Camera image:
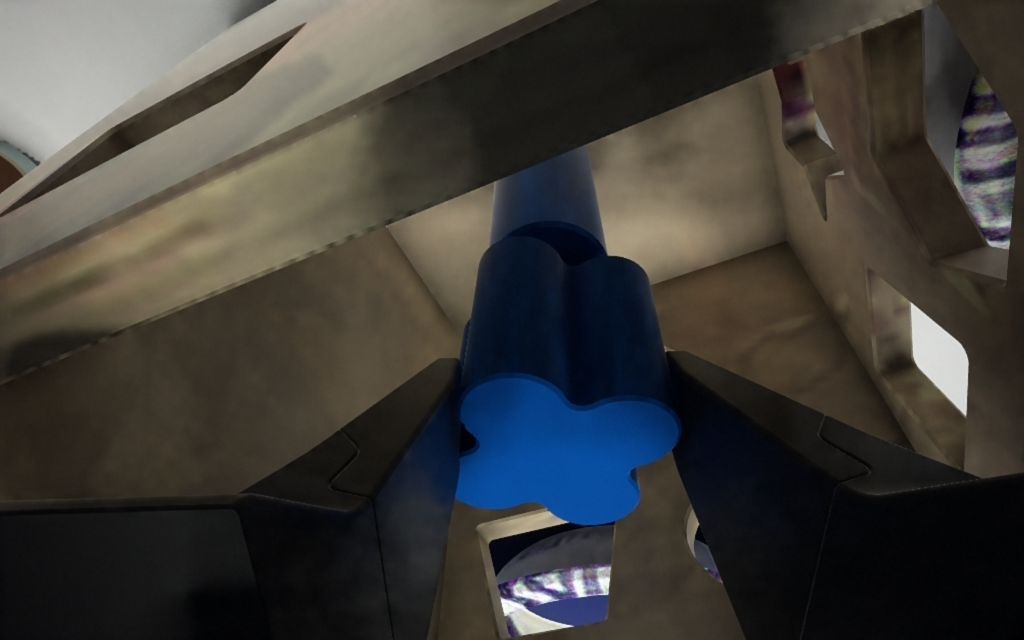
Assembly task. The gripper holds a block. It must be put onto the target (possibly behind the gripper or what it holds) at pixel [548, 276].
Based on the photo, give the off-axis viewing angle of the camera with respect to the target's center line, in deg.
36°
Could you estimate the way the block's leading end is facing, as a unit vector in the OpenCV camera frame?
[0.04, -0.64, 0.77]
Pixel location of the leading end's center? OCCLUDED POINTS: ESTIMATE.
(552, 313)
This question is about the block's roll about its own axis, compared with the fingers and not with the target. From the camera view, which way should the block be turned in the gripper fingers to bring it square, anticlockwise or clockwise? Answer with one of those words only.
anticlockwise
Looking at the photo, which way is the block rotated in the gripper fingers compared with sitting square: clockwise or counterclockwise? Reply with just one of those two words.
clockwise
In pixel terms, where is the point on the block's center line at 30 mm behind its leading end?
(554, 417)
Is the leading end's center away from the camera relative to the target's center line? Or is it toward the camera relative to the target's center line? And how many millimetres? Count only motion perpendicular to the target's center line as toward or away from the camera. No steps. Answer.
away, 0.5 mm
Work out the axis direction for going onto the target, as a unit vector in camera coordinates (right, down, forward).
[0.02, -0.65, 0.76]
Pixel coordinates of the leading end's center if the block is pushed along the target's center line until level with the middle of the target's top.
(550, 277)
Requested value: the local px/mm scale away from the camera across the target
3.4
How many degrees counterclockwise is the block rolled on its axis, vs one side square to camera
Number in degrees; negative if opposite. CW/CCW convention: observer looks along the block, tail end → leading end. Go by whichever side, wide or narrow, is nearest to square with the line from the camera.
-16
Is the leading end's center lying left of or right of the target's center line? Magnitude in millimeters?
right, 0.5 mm
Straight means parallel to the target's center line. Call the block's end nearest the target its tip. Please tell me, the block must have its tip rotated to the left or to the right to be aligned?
To the left.
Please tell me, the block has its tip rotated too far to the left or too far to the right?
Too far to the right.
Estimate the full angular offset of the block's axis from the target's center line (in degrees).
2°
